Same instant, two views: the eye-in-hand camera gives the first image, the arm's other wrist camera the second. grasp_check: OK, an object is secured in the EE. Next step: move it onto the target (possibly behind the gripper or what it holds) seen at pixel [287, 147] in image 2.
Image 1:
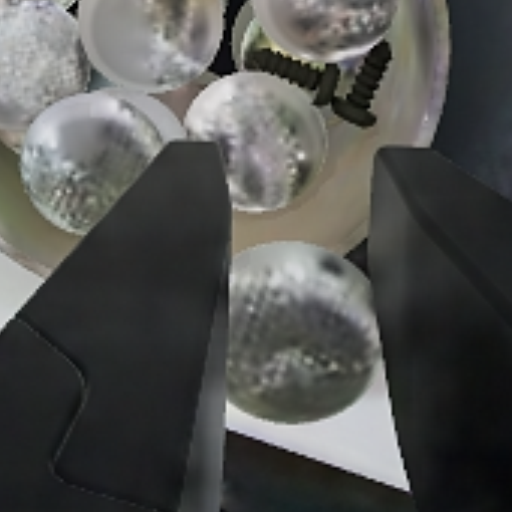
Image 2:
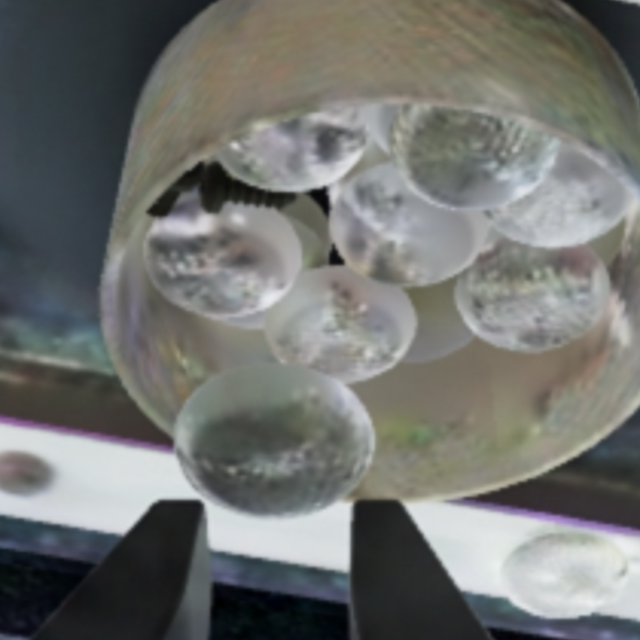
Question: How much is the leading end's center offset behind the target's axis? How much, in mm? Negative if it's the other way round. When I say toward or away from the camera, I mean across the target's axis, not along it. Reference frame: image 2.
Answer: -0.1
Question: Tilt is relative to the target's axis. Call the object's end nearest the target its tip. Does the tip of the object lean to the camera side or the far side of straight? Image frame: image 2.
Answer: It leans to the far side, by 5°.
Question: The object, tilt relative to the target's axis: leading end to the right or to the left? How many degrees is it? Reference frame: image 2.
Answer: 0 degrees
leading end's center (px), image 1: (288, 326)
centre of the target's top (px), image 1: (255, 154)
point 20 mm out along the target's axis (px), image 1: (269, 241)
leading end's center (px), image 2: (274, 433)
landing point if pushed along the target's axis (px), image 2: (281, 147)
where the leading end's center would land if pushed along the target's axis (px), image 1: (260, 155)
